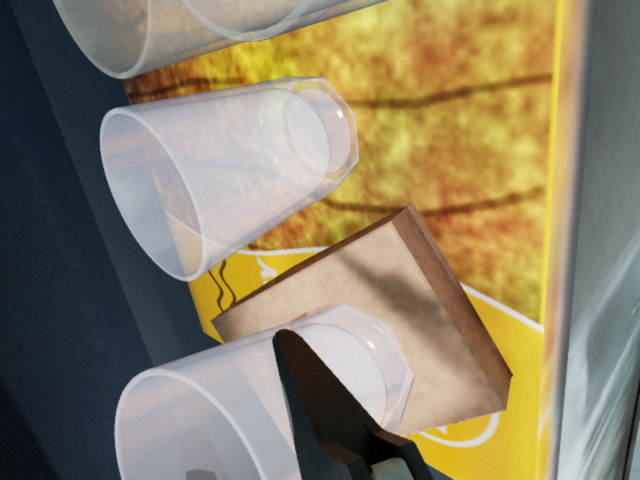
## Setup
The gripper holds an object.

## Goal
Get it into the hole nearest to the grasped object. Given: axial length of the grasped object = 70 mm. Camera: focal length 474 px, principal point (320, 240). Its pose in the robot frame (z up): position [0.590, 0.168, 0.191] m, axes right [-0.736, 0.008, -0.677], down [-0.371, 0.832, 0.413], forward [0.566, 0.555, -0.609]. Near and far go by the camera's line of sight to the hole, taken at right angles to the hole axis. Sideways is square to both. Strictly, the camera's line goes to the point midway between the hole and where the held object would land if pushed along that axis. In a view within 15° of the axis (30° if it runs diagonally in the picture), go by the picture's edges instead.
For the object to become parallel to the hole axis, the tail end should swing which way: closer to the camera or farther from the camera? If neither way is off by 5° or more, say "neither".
neither

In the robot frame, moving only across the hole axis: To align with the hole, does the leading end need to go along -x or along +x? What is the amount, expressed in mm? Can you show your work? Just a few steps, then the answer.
Move right ≈ -4.3 mm, along [-0.91, 0.37, -0.19]
Move farther from the camera ≈ 8.2 mm, along [0.30, 0.90, 0.30]
x: -4.3 × -0.91 + 8.2 × 0.3 = 6.4 mm
=> +x, 6.4 mm

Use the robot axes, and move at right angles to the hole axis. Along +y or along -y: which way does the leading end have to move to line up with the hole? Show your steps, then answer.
Move right ≈ -4.3 mm, along [-0.91, 0.37, -0.19]
Move farther from the camera ≈ 8.2 mm, along [0.30, 0.90, 0.30]
y: -4.3 × 0.37 + 8.2 × 0.9 = 5.8 mm
=> +y

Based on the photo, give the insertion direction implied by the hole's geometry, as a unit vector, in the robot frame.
[0.28, 0.22, -0.93]

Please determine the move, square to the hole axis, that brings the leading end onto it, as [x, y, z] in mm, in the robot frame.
[6.3, 5.8, 3.3]

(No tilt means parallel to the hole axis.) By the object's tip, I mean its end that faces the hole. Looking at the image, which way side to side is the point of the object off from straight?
Right

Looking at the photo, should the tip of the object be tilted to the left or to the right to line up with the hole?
To the left.

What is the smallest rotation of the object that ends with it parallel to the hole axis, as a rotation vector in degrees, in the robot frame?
[-6, -10, -4]

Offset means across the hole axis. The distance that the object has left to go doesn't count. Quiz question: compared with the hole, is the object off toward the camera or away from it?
Toward it

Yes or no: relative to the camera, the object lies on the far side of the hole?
No

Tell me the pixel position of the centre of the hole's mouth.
(341, 364)

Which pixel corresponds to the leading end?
(356, 365)

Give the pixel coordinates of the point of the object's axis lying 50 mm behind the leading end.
(250, 441)

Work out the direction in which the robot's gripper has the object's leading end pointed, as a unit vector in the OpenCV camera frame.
[0.57, -0.15, 0.80]

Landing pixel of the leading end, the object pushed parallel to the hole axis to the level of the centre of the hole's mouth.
(362, 356)

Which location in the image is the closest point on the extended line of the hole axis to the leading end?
(334, 373)

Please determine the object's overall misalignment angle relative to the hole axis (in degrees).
13°

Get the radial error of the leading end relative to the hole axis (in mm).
9.2 mm
